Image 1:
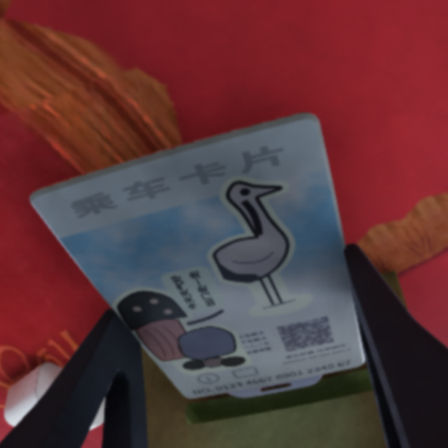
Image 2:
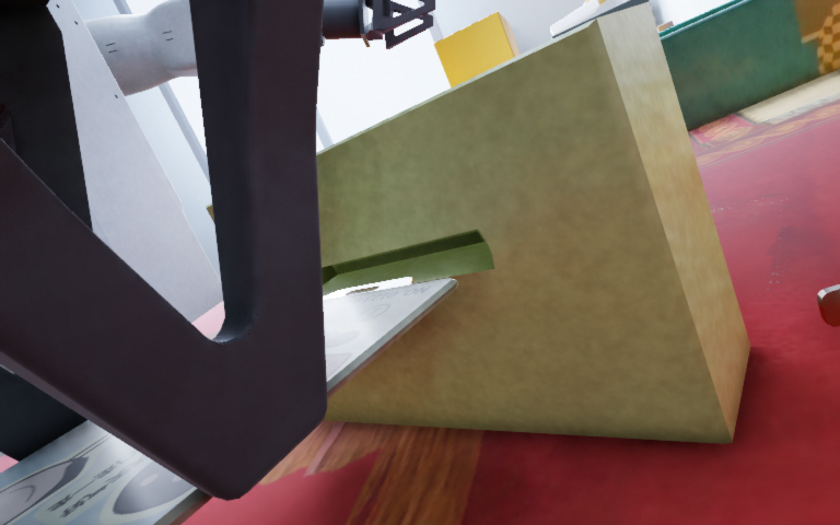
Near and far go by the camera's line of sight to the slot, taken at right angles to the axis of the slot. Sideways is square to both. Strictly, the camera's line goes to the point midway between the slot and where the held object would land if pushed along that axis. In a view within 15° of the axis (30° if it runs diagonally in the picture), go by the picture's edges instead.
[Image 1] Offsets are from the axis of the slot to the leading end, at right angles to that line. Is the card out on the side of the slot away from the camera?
Yes
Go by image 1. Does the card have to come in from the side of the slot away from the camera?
Yes
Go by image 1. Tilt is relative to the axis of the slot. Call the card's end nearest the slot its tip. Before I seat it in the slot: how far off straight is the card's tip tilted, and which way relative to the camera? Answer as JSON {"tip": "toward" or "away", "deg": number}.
{"tip": "away", "deg": 1.7}
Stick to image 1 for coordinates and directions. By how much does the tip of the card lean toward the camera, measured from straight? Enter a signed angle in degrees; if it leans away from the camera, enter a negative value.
-1.7°
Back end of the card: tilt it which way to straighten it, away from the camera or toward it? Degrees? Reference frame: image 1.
Away from the camera, 1.7°
